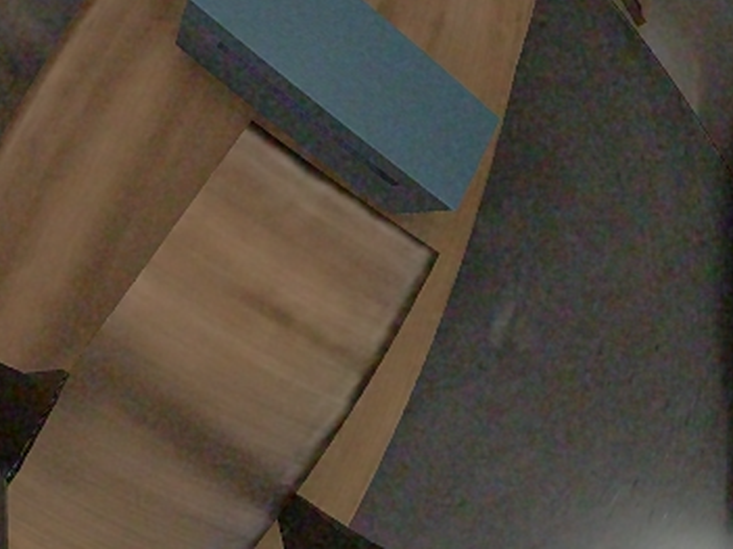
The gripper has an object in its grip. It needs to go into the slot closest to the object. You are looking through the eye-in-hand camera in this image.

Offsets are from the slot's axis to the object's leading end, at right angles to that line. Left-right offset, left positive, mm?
-19.7 mm

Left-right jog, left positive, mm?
19.7 mm
